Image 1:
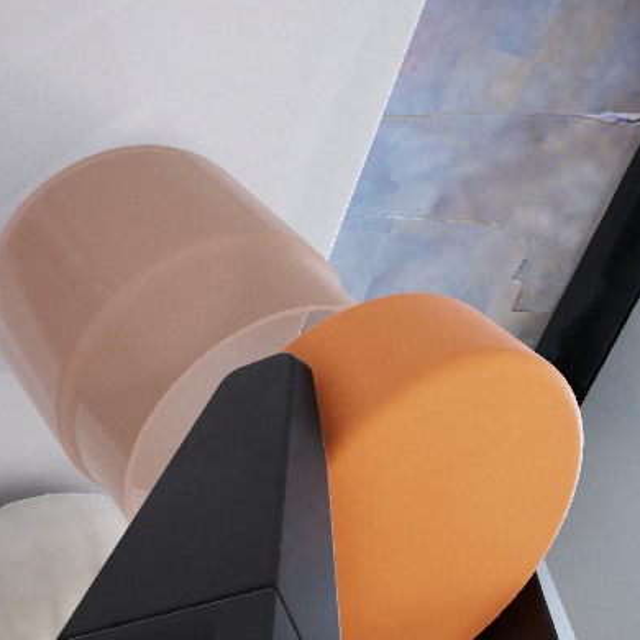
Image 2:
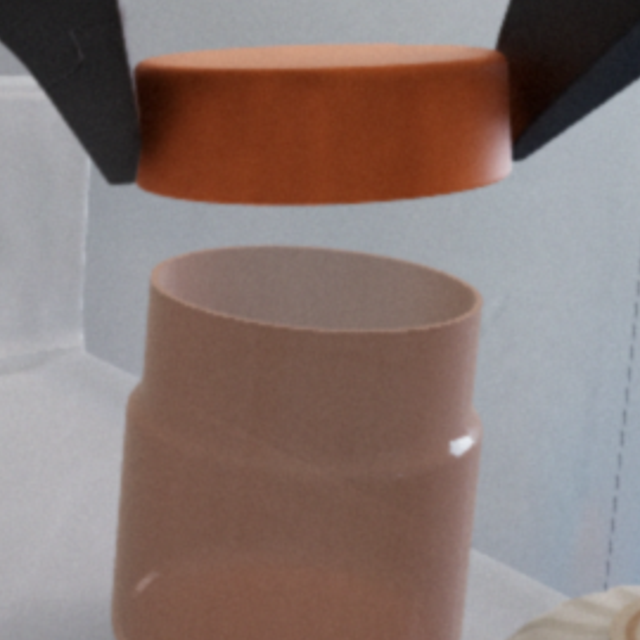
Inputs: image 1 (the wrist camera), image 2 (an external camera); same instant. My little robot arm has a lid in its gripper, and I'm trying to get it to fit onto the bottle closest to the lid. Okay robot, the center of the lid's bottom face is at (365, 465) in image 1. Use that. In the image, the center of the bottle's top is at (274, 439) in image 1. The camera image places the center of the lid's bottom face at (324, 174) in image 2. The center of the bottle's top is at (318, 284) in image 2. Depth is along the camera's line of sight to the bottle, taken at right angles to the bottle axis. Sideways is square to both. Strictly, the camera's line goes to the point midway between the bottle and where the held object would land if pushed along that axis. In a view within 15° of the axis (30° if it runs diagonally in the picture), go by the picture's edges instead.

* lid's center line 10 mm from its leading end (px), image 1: (404, 503)
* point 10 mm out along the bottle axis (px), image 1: (309, 479)
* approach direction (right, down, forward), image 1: [-0.62, -0.51, 0.59]
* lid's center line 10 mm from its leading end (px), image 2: (323, 108)
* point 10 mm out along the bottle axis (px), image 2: (324, 217)
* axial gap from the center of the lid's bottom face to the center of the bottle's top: 15.1 mm
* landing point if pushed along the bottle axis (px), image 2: (316, 271)
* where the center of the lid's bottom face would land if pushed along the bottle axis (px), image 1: (309, 406)
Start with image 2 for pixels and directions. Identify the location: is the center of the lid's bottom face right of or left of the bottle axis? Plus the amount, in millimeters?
0.5 mm left
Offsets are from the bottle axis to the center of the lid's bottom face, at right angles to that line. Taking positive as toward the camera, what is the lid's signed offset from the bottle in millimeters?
-7.3 mm
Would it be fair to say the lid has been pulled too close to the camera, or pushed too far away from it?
pushed
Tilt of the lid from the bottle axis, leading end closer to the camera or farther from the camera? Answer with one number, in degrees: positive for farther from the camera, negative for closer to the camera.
-1
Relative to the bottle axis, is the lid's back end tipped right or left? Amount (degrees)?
7 deg left
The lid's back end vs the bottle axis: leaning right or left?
left
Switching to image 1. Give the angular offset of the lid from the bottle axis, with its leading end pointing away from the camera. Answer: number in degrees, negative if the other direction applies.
7
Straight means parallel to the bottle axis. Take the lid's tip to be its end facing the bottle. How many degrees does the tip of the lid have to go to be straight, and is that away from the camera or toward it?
7°, toward the camera
